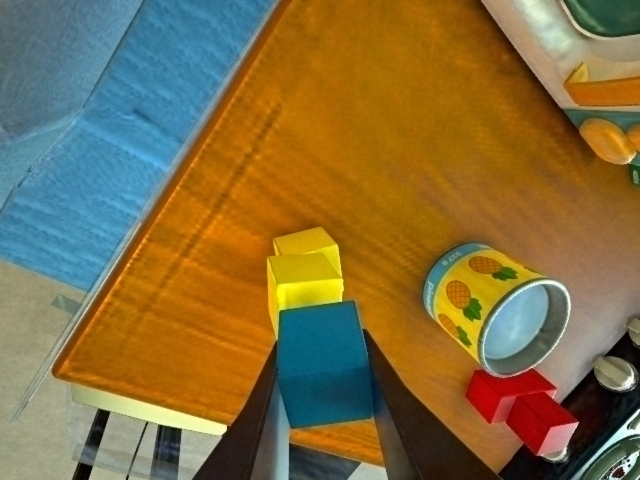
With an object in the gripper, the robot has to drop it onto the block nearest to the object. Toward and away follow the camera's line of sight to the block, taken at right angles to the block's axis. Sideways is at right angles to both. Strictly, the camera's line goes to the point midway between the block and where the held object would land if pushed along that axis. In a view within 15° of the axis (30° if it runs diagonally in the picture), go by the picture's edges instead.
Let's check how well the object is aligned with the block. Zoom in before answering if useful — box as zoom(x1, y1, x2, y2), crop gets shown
zoom(220, 210, 400, 390)
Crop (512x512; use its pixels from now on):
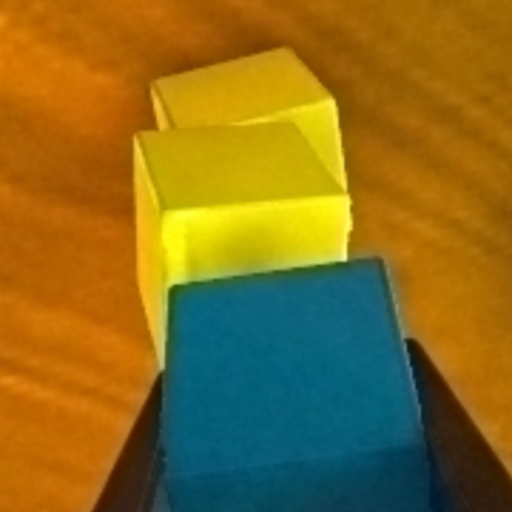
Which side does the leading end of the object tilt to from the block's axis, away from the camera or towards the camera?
Towards
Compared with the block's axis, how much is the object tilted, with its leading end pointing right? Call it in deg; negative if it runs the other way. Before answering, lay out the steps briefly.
Leading end at (288, 345)
20 mm back along its center line: (300, 471)
If it were straight, that would be at (337, 445)
The difference has a component of 43.9 px left
At about 8.37 px/mm, that's 43.9 / 8.37 = 5.2 mm
Its tail end leans asin(5.2 / 20) = 15° that way, so its leading end points right
Answer: 15
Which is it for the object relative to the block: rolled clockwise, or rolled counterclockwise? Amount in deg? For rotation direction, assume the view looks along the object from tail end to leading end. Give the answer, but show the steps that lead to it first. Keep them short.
Across its leading end, its midline runs from (186, 359) to (391, 331)
Matched to the block, that would run from (184, 346) to (391, 344)
So it's rolled about 10° counterclockwise
Answer: 10° counterclockwise
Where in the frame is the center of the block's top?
(258, 292)
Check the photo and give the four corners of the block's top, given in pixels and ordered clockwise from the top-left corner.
(160, 214), (353, 190), (343, 361), (164, 392)
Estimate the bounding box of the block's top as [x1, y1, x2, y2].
[160, 190, 353, 392]
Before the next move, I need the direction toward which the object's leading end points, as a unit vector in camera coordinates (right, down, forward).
[-0.07, -0.53, 0.84]
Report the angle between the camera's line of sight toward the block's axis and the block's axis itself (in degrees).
37
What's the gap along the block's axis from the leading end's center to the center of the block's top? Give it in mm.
13.8 mm
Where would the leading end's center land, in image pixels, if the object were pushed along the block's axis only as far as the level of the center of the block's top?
(262, 290)
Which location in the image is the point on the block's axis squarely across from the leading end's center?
(284, 347)
